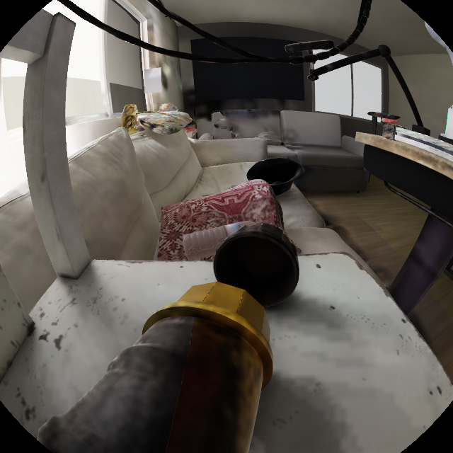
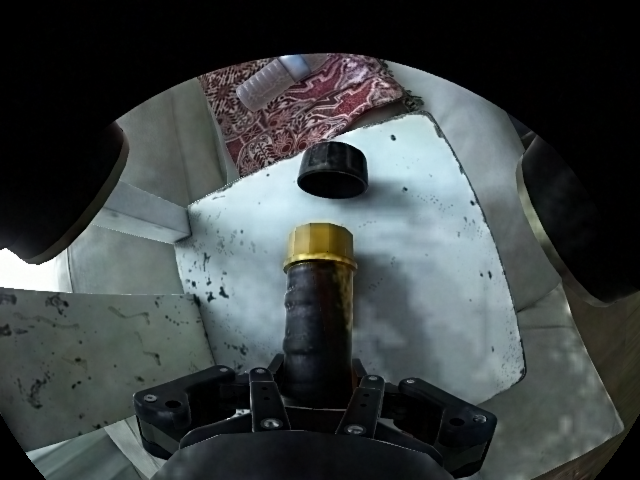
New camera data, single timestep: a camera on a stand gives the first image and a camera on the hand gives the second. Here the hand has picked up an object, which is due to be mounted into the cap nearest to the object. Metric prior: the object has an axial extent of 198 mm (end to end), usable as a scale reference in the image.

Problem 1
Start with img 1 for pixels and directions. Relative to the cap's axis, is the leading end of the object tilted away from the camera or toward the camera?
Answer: Away

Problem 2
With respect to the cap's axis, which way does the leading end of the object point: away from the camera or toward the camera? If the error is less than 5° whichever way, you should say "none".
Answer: Away
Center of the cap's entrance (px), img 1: (253, 274)
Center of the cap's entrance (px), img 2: (332, 186)

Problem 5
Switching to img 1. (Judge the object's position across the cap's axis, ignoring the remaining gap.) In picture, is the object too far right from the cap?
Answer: No
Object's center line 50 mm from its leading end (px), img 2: (319, 307)
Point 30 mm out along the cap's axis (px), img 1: (238, 308)
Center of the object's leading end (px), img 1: (219, 326)
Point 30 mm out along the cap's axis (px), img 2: (329, 226)

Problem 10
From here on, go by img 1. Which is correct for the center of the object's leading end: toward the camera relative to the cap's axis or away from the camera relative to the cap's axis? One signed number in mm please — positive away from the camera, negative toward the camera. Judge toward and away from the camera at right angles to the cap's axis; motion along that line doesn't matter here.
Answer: +8.9

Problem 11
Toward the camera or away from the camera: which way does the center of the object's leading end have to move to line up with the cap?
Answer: Toward
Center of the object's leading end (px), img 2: (321, 238)
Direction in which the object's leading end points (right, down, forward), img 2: [0.02, -0.90, 0.43]
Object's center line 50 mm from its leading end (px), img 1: (174, 416)
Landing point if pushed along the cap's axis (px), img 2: (325, 190)
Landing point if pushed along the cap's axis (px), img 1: (242, 282)

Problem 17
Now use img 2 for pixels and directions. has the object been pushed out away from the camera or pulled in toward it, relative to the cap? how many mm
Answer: pushed out away from the camera, 8.6 mm

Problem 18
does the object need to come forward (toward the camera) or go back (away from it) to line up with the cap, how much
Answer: forward, 8.6 mm
